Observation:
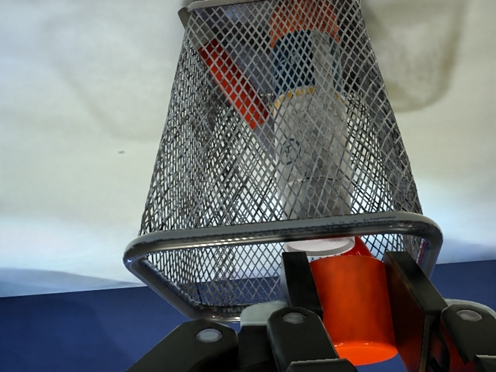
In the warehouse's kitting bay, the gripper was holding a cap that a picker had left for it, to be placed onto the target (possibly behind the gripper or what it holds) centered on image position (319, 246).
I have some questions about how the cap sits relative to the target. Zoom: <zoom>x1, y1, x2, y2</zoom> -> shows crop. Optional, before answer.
<zoom>216, 92, 496, 372</zoom>
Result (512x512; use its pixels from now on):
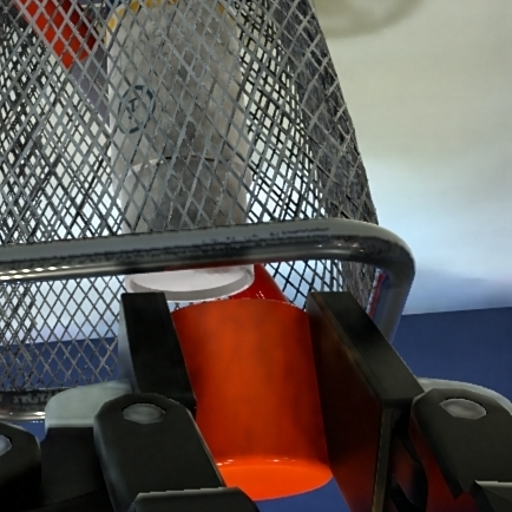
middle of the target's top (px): [189, 282]
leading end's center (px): [228, 328]
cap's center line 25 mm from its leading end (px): [245, 482]
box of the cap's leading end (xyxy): [146, 297, 311, 356]
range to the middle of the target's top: 19.3 cm
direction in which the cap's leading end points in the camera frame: [-0.02, -0.87, 0.49]
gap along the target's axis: 1.32 cm
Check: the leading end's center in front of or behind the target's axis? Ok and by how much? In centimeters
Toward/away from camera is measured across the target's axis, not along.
in front, 1.34 cm
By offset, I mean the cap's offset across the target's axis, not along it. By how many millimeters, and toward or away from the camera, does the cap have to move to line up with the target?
13.4 mm away from the camera.
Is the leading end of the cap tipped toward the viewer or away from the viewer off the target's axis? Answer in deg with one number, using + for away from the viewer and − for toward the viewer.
4
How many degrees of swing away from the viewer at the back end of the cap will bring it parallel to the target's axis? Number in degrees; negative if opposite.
4
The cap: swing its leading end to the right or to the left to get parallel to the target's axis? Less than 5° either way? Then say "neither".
neither
